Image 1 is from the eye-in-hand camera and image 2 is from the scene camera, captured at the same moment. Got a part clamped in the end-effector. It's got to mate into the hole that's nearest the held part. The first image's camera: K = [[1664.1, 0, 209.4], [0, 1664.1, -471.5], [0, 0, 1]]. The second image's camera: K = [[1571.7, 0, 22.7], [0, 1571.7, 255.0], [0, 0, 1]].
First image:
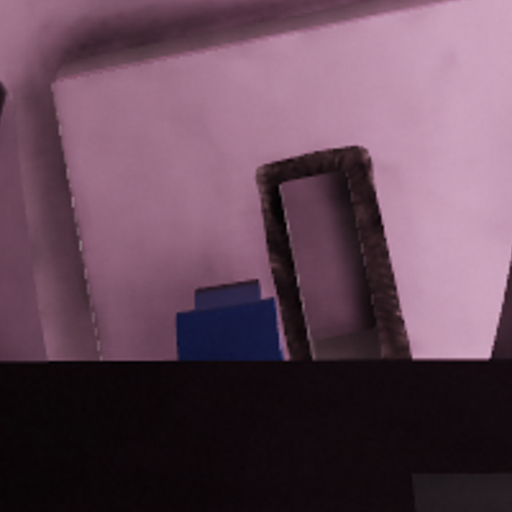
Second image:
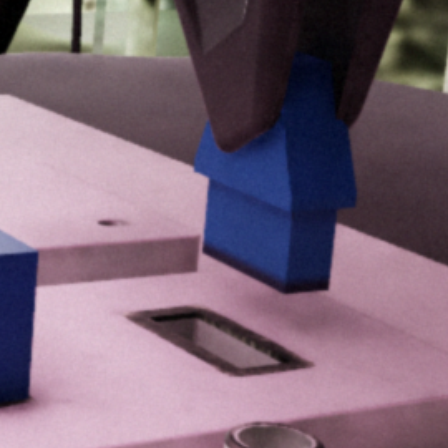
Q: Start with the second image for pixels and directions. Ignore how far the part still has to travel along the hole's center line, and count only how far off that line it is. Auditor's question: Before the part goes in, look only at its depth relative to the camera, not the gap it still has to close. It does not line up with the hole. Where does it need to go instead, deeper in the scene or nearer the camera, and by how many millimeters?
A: Nearer the camera, 11.7 mm

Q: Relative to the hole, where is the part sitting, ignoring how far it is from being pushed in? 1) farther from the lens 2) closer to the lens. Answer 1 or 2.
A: 1

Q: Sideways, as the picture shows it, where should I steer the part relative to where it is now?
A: Further left
